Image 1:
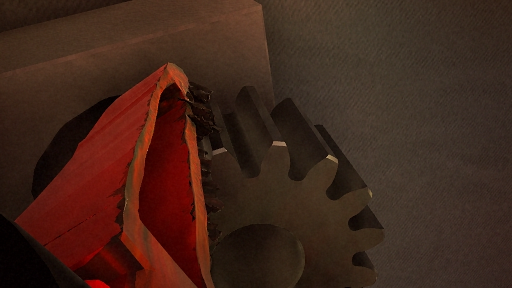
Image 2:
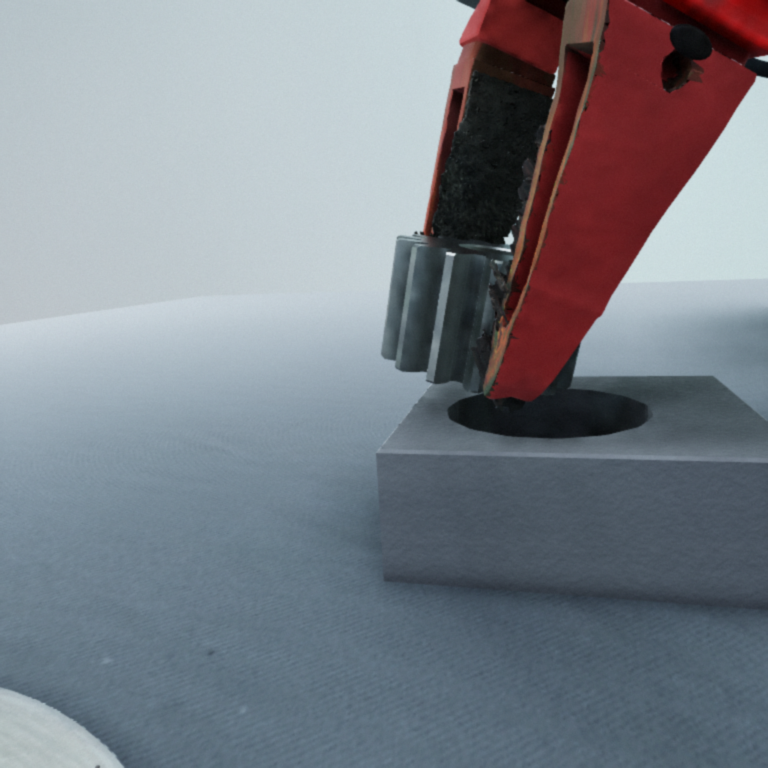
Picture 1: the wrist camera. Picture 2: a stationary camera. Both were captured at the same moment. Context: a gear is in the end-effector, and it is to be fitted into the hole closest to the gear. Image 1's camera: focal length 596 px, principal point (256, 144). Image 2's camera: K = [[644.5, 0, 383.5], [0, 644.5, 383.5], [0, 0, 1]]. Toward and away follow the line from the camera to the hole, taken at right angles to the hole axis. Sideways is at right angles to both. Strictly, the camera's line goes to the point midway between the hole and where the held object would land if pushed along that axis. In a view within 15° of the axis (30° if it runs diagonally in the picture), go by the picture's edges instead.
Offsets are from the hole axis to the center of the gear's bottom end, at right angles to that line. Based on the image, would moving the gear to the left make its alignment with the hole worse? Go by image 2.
Yes
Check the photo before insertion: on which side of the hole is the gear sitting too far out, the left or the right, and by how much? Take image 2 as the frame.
The left, 15 mm
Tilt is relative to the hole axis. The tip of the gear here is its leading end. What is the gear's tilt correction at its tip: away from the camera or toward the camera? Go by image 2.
The tip needs 4.0° toward the camera.
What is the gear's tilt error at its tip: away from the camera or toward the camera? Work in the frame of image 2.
The tip is off by 4.0° away from the camera.
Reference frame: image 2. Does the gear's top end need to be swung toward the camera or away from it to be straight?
The top end needs to be swung away from the camera.
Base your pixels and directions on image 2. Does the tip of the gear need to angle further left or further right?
Further right
